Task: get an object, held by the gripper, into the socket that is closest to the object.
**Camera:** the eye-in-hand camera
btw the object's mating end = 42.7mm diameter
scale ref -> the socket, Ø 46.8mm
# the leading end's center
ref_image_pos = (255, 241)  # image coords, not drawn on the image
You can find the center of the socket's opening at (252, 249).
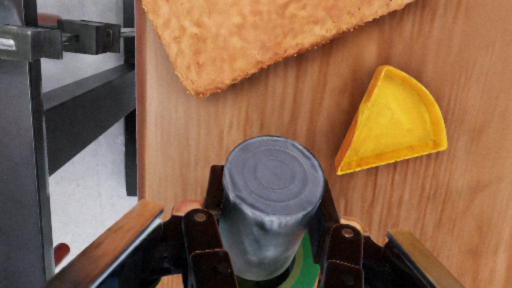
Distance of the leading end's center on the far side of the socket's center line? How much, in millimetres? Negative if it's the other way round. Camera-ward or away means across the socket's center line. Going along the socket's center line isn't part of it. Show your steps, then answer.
Leading end at (255, 241), socket at (252, 249)
Gap along the axis ≈ 4.4 mm
Pushed straight in, it lands at (254, 244)
Its miss has a component of 4.7 px away from the camera
Scale that way ≈ 1.72 px/mm
Offset = 4.7 / 1.72 = 2.7 mm
So: 2.7

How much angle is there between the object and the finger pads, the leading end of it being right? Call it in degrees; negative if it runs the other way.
-1

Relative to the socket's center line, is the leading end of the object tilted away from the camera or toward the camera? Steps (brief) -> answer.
If it were straight, the object would be seen about 26° from end-on
It's seen about 28° from end-on
Its tail end leans 28 - 26 = 2° away from the camera, so its leading end points toward the camera
So: toward
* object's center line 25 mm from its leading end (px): (262, 217)
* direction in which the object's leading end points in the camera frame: [-0.13, 0.64, 0.75]
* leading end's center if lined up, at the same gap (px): (254, 245)
